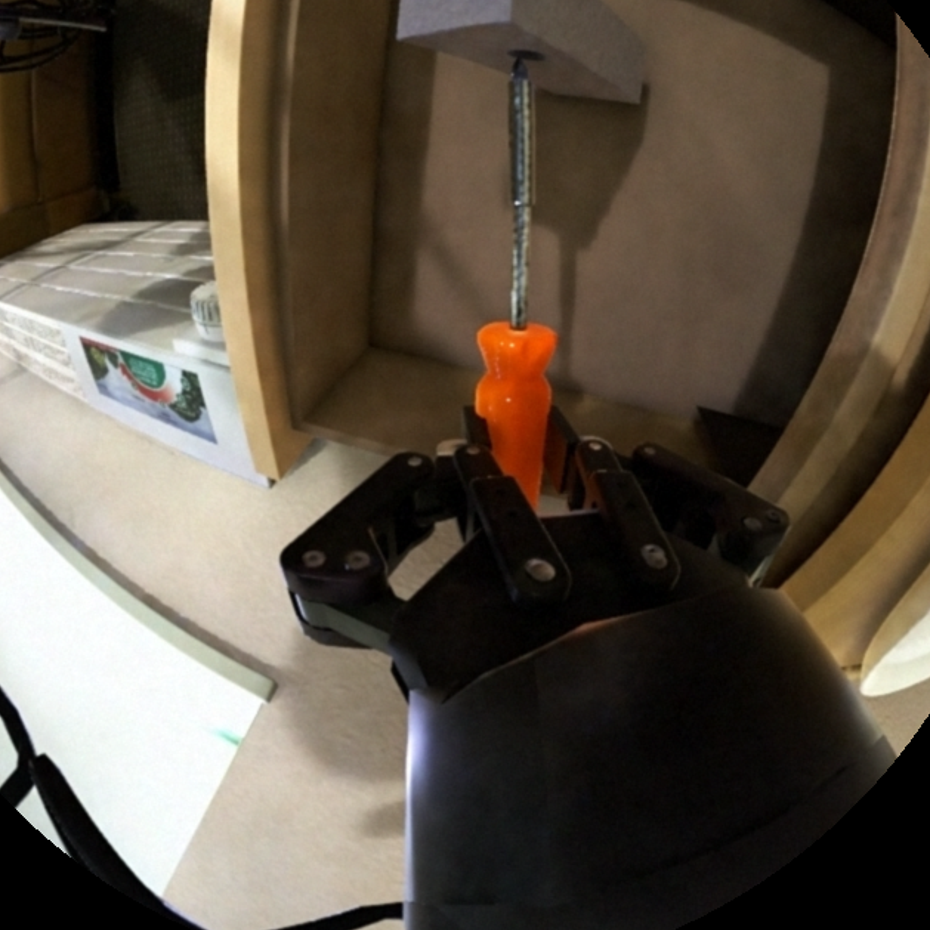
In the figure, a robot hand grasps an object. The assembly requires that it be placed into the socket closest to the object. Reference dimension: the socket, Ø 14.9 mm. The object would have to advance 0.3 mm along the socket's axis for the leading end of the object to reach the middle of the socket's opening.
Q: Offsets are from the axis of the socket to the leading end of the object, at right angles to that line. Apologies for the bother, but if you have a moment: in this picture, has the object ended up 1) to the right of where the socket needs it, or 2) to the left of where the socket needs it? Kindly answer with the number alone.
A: 2
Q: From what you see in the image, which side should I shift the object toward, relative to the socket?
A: The right
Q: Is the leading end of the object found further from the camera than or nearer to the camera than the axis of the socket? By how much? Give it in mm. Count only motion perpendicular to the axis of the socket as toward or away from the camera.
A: Hard to tell from this view: somewhere between 5.0 mm nearer and 5.0 mm further. A closer look or another angle would help.
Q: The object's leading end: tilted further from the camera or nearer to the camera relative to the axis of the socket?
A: Further
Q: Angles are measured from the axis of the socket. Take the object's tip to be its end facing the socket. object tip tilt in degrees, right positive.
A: -7
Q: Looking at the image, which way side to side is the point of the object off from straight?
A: Left
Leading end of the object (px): (519,57)
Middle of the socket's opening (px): (527,55)
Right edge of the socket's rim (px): (548,58)
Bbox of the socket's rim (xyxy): [506, 49, 548, 60]
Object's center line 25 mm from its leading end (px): (521,117)
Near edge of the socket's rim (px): (528,50)
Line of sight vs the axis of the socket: 75°
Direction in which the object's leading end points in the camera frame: [-0.01, -0.93, -0.37]
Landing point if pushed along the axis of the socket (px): (519,56)
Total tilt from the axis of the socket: 12°
